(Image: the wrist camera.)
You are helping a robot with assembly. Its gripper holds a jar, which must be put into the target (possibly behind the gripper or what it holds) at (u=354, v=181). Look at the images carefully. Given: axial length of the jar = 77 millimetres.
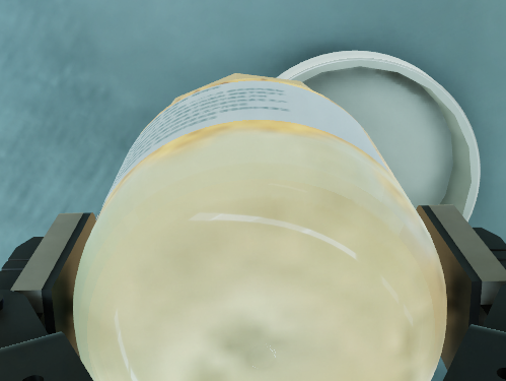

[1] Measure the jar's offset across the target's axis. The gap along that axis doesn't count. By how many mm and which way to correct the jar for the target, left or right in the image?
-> 27.7 mm right

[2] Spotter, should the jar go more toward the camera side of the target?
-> No

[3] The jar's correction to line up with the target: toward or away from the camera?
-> Away
